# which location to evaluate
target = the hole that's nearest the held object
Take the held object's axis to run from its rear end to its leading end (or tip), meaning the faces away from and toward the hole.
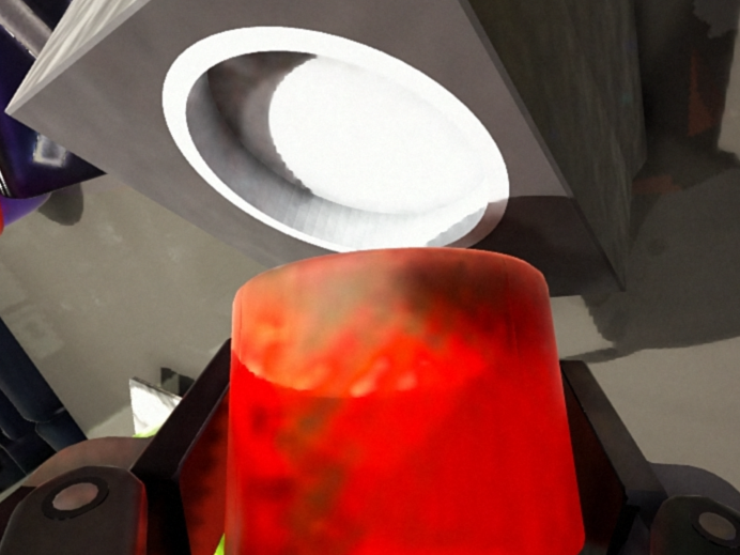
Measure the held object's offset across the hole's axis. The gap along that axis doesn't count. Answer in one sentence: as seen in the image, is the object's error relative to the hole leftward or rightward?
Its error is rightward.

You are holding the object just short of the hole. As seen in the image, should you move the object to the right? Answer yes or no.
No

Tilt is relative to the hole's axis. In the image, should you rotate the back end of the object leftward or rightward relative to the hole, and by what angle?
Leftward, 17°

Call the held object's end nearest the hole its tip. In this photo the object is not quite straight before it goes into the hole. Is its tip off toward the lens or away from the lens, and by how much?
Toward the lens, 7°

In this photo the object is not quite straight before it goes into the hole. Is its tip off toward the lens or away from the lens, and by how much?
Toward the lens, 7°

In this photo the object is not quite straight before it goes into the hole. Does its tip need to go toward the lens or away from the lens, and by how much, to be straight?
Away from the lens, 7°
